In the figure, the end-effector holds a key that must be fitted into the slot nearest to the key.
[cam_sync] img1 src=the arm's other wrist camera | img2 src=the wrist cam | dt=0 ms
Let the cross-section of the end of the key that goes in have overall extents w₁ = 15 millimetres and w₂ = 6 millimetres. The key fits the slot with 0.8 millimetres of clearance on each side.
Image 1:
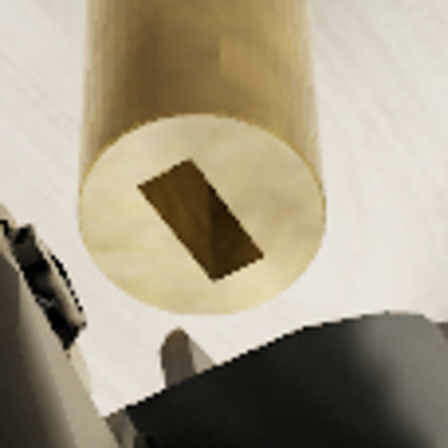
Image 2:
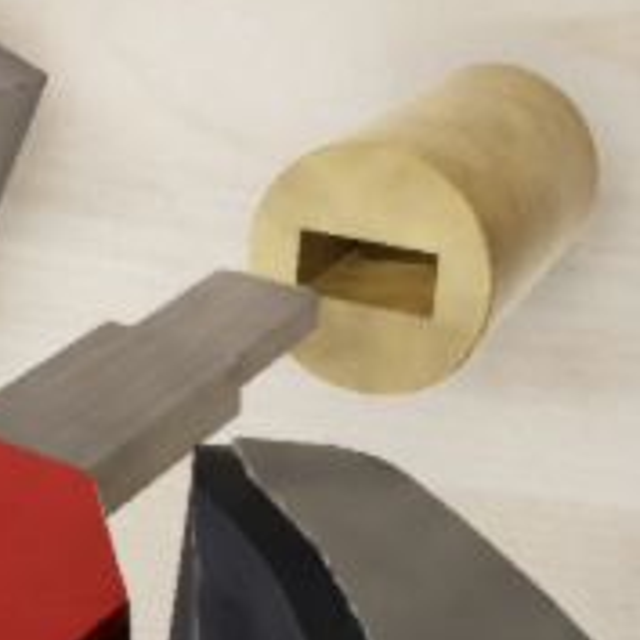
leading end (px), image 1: (196, 351)
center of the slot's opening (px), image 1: (202, 222)
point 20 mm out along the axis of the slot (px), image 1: (204, 344)
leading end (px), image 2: (281, 287)
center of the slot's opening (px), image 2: (365, 272)
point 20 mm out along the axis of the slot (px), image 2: (294, 329)
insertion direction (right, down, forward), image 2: [0.50, -0.19, 0.84]
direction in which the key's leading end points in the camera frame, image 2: [0.59, -0.28, 0.76]
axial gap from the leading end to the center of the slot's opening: 17.0 mm
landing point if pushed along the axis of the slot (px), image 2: (343, 242)
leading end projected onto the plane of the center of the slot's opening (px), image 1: (194, 250)
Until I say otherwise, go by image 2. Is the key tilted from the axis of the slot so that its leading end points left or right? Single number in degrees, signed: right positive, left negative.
+7
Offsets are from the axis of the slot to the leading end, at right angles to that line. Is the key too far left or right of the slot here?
left
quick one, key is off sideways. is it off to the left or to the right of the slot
to the left
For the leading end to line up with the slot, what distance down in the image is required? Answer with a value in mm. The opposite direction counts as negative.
+3.1
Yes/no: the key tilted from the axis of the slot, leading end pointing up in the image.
yes
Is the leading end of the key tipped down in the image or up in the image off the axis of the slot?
up
